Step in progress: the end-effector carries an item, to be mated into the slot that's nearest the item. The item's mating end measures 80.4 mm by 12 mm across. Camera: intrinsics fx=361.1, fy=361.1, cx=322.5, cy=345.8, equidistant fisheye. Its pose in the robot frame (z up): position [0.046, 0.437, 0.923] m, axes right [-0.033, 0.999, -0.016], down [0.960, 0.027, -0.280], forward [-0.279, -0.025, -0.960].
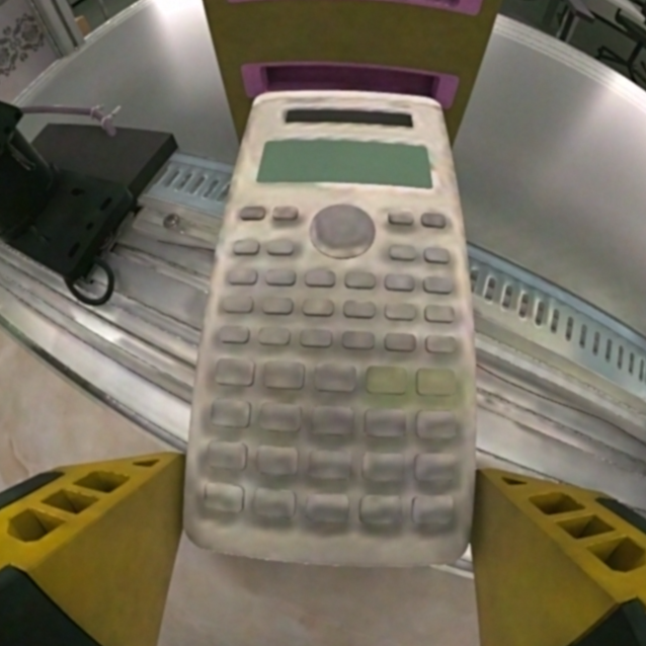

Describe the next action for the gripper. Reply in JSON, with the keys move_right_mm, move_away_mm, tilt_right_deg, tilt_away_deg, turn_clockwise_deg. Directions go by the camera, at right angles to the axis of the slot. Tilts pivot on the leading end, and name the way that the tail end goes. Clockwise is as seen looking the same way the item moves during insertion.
{"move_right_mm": 0.3, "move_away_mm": 1.6, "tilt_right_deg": -1, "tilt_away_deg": 0, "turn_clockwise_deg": 1}
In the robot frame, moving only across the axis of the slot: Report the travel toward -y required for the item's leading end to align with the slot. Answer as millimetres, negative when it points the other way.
-0.3
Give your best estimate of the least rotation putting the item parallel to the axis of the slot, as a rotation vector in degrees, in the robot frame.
[0, 0, -1]
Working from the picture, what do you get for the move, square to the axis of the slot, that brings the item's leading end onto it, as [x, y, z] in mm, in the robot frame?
[0.0, 0.3, -1.6]
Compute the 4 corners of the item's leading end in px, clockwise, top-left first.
(261, 91), (433, 97), (429, 117), (265, 111)
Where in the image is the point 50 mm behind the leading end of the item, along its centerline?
(344, 177)
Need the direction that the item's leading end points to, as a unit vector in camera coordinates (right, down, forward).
[0.06, -0.96, 0.28]
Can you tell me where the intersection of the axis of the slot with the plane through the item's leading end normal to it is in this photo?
(348, 103)
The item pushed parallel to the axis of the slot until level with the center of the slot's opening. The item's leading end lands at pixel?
(349, 78)
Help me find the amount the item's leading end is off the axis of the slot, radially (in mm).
1.6 mm
